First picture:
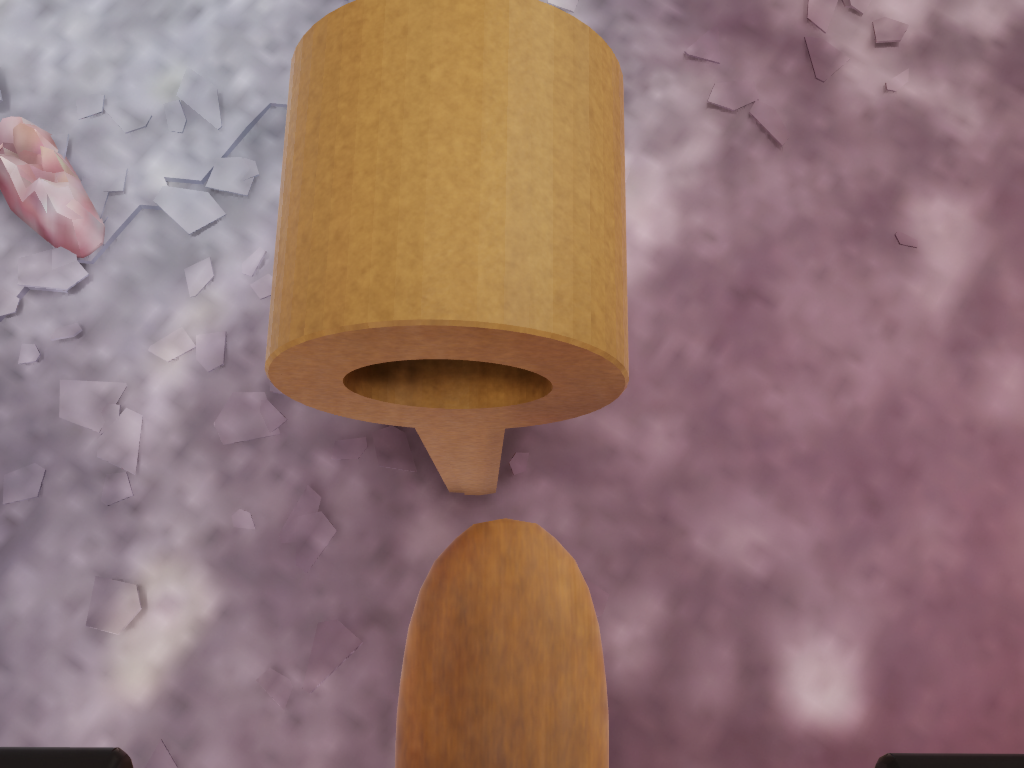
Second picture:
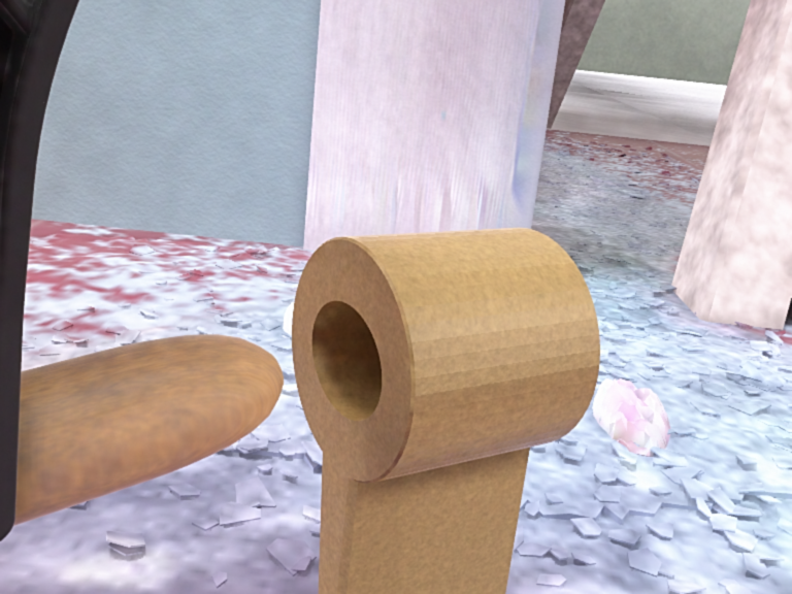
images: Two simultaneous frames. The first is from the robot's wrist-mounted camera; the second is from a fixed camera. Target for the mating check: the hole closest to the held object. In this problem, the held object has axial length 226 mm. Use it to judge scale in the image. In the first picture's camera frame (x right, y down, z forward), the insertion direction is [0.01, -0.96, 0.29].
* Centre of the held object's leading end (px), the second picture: [277, 369]
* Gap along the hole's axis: 20.5 mm
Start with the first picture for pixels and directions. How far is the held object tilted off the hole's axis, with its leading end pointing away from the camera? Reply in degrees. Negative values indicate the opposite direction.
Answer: -9
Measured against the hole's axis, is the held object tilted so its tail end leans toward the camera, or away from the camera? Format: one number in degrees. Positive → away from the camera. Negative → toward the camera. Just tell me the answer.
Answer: 9
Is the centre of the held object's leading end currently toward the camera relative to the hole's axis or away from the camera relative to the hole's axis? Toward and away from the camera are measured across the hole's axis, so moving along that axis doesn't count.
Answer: Toward
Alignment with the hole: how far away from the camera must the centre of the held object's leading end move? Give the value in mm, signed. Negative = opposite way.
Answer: 4.1
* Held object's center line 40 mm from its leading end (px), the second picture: [69, 431]
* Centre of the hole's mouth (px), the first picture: [448, 385]
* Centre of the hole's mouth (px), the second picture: [344, 360]
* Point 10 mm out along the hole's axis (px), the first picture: [446, 450]
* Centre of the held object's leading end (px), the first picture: [506, 518]
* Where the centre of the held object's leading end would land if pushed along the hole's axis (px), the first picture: [508, 379]
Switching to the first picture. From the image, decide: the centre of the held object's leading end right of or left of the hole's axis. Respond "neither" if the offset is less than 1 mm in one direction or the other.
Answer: Right
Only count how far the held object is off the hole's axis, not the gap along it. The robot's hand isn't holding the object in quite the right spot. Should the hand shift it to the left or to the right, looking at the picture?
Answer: It should shift it to the left.
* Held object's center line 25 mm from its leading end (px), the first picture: [504, 701]
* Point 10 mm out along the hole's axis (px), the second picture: [303, 365]
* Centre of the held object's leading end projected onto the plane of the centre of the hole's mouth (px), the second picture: [366, 357]
